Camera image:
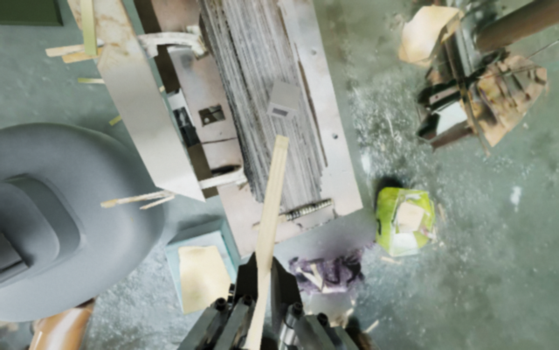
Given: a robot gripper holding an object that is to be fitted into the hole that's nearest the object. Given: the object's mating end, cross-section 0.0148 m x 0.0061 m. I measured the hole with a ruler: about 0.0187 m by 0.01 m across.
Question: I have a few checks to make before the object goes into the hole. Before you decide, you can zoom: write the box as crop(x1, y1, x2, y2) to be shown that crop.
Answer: crop(210, 90, 330, 210)
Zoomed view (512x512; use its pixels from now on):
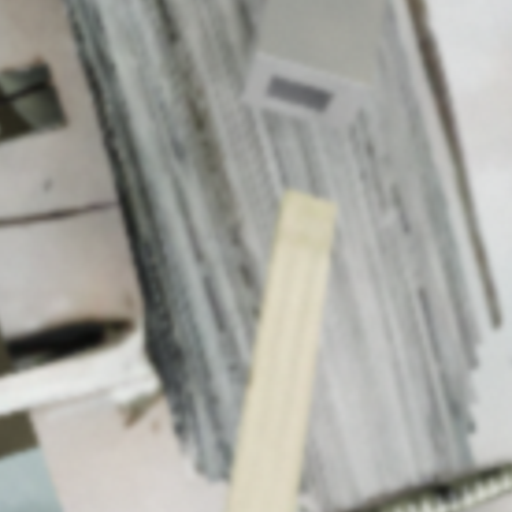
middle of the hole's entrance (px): [299, 94]
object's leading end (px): [308, 202]
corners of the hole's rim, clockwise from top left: [271, 74], [335, 93], [324, 113], [263, 95]
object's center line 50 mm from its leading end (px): [282, 360]
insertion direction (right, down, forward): [0.15, -0.93, 0.32]
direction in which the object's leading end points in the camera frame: [0.13, -0.85, 0.51]
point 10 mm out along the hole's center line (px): [293, 124]
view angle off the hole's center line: 54°
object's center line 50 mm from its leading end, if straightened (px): [279, 377]
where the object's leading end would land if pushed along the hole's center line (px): [326, 92]

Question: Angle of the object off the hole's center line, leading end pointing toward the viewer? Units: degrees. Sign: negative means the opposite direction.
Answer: -12

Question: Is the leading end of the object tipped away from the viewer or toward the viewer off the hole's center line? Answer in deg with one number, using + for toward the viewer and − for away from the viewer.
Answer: -12

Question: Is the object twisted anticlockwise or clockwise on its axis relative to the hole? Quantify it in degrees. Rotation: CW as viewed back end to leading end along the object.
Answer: Hard to tell from this view: somewhere between 1° clockwise and 27° anticlockwise. I'd look again from closer, or from another side.

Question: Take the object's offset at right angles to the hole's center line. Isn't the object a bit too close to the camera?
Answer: Yes
